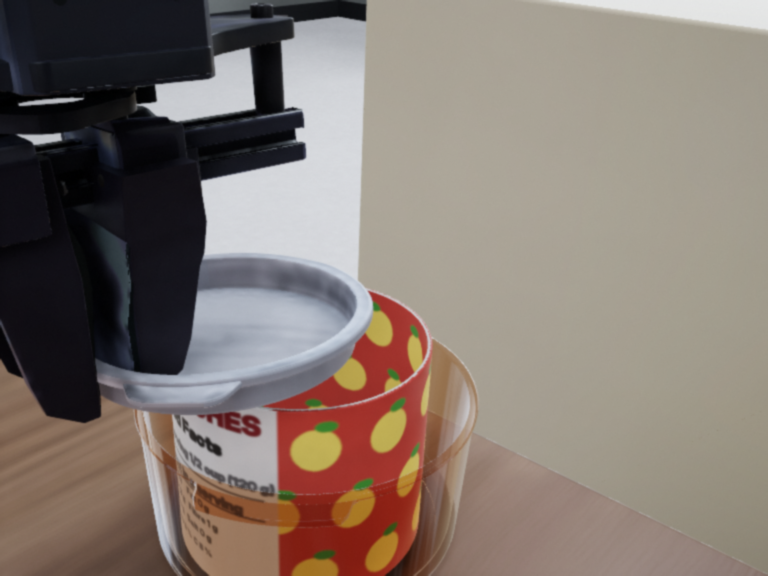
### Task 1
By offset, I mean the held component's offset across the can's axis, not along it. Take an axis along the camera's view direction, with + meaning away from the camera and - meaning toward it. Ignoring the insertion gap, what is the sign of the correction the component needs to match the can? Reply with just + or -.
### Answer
+
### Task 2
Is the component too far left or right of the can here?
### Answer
left
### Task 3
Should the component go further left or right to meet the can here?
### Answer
right
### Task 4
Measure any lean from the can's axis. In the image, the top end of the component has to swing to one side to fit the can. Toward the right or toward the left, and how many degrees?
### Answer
Toward the right, 3°
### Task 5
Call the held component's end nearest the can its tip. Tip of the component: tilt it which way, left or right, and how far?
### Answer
3° to the left
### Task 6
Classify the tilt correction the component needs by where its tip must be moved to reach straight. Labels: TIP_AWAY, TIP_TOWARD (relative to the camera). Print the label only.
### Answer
TIP_AWAY
